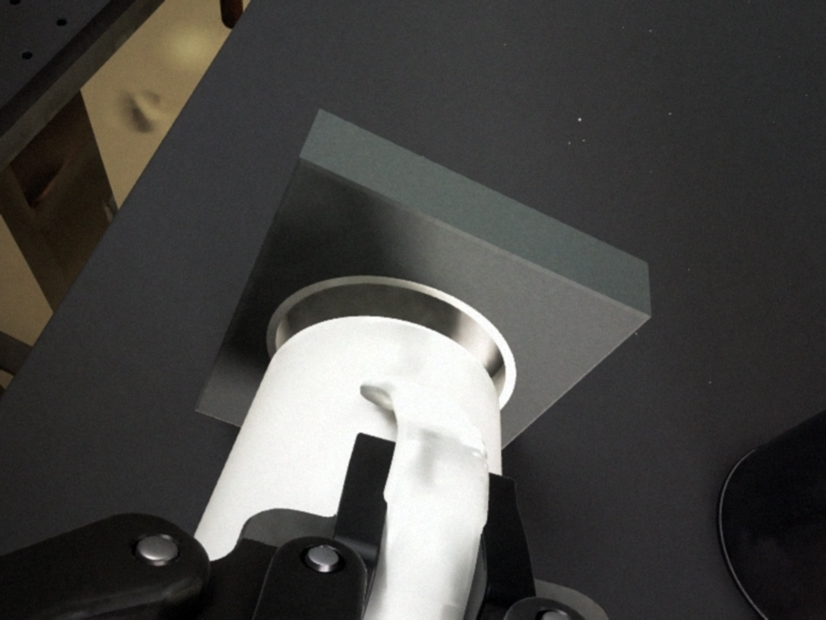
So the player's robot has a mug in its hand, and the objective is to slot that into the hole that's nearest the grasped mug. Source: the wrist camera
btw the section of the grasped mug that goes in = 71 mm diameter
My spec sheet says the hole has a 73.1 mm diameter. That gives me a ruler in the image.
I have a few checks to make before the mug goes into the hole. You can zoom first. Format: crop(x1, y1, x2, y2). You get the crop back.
crop(160, 100, 620, 560)
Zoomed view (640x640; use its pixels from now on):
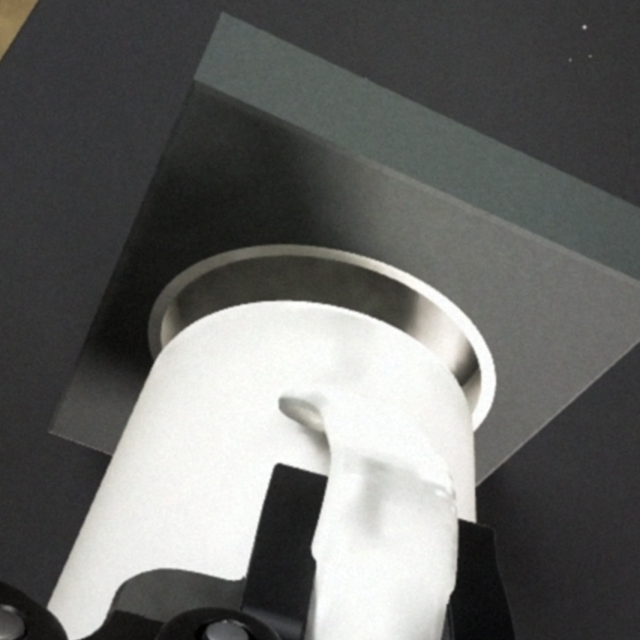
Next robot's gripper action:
Tilt the mug's tail end 4° away from the camera, pivoting on its leading end. Shift the mug 3.4 mm away from the camera. Then push it straight in.
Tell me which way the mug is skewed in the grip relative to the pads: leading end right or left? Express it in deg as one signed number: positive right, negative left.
-2
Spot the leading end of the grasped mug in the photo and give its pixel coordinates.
(310,412)
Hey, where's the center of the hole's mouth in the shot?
(319,369)
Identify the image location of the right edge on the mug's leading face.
(466,445)
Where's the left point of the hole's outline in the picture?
(161,333)
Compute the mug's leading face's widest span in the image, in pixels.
321 px
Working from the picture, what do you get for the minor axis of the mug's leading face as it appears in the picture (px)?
204 px
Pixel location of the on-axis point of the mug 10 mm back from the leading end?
(303,449)
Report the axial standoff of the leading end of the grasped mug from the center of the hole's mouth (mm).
14.2 mm
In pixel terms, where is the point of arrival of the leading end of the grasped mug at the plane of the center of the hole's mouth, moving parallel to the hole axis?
(322,361)
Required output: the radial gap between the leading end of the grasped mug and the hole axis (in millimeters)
3.4 mm
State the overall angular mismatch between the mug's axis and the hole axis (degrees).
5°
